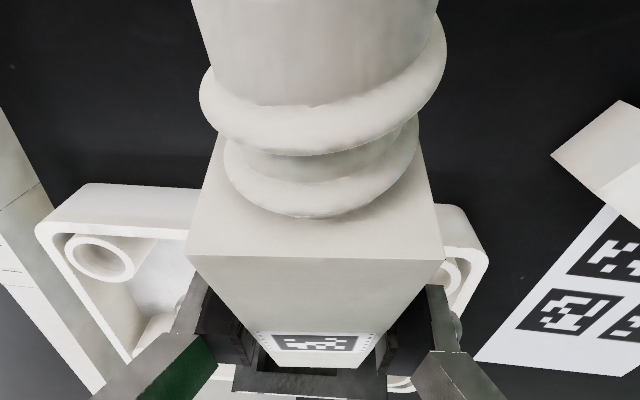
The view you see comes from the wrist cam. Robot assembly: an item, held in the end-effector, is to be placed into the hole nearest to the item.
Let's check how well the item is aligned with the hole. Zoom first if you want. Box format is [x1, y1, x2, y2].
[210, 130, 480, 400]
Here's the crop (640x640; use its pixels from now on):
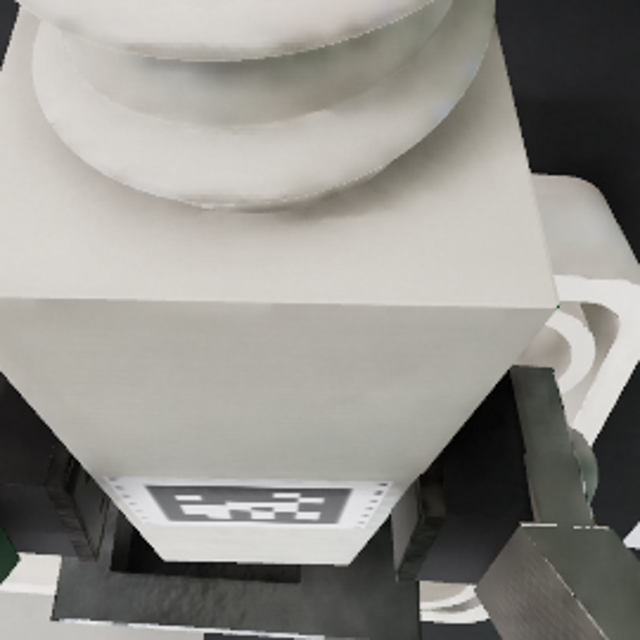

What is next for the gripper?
Tilt the item's back end 3° toward the bottom of the picture, pivoting on its leading end. Twist it 2° clockwise, as seen from its back end. Shift the item 0.0083 m left. Then push it straight in.

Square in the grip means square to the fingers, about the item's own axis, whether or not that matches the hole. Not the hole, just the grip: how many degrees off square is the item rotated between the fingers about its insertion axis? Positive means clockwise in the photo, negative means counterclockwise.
-2°
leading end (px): (258, 463)
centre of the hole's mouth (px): (213, 475)
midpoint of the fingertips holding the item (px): (259, 367)
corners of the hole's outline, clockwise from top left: (137, 379), (305, 389), (300, 584), (109, 571)
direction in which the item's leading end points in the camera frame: [0.00, 0.57, 0.82]
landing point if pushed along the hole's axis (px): (258, 473)
